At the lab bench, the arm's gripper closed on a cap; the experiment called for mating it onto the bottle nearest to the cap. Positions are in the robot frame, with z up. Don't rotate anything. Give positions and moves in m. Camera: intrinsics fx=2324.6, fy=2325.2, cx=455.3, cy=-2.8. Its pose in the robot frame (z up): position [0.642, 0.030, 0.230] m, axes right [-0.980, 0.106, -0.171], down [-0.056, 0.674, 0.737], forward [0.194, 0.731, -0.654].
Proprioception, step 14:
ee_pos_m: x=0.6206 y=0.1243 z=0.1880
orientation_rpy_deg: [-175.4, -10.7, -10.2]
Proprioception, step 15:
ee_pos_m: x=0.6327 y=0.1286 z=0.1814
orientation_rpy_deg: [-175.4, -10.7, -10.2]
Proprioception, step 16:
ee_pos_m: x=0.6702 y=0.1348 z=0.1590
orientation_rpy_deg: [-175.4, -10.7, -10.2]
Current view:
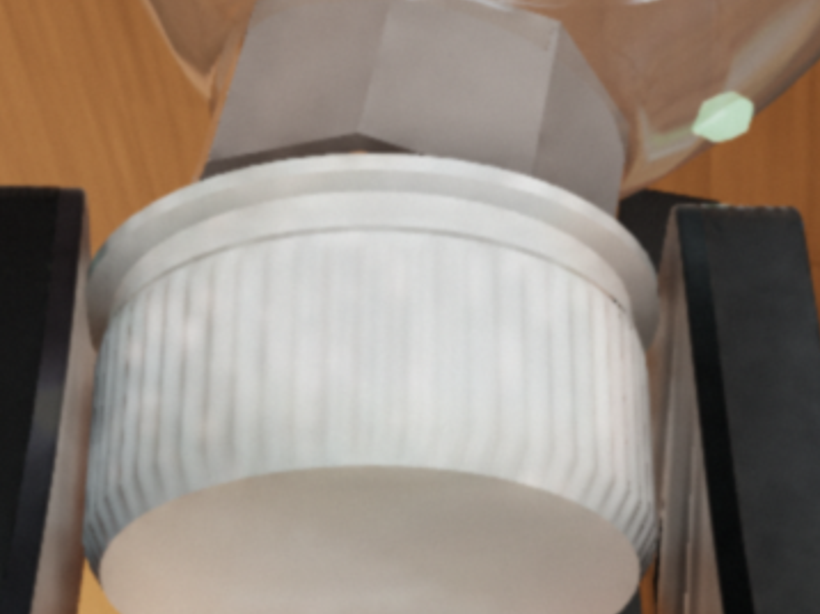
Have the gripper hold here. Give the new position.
x=0.6702 y=0.1348 z=0.1590

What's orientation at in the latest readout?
[-175.4, -10.7, -10.2]

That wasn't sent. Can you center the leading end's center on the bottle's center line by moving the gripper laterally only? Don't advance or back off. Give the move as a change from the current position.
x=0.0006 y=0.0028 z=0.0000

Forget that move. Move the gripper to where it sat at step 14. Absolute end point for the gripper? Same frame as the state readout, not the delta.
x=0.6206 y=0.1243 z=0.1880
